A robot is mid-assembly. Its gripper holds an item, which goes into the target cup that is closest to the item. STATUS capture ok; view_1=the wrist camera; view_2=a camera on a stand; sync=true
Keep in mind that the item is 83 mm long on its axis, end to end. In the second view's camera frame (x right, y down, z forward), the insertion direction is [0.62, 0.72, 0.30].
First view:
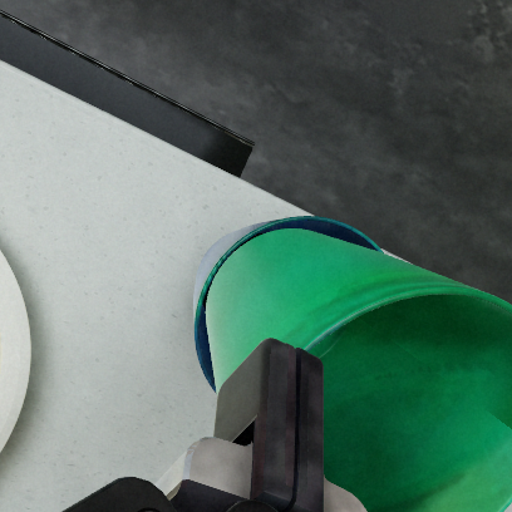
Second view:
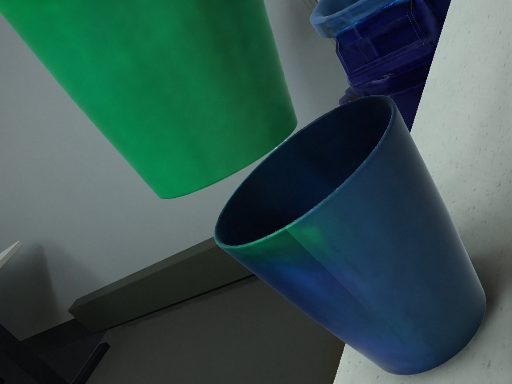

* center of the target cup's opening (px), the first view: (303, 326)
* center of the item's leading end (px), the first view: (282, 304)
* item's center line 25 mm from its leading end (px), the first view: (311, 338)
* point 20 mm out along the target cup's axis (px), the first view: (321, 341)
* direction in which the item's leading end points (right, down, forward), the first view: [-0.30, -0.42, 0.86]
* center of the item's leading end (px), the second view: (227, 157)
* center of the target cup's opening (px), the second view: (298, 167)
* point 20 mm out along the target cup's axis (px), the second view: (263, 124)
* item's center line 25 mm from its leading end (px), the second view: (190, 89)
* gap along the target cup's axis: 22 mm
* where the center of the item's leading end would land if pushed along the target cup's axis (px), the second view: (268, 205)
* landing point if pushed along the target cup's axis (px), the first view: (265, 291)
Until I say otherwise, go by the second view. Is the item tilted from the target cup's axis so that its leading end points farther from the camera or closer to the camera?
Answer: closer
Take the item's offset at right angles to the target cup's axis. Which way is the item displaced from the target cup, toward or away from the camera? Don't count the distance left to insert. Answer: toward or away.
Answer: toward
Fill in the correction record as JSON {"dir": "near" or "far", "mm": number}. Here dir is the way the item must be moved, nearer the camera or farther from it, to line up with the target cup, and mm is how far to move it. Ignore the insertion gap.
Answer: {"dir": "far", "mm": 11}
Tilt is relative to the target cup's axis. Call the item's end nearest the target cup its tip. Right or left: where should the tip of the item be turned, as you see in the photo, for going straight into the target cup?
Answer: right
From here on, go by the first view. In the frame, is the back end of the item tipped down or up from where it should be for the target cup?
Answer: down
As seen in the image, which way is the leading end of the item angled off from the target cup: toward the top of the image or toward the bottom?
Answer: top
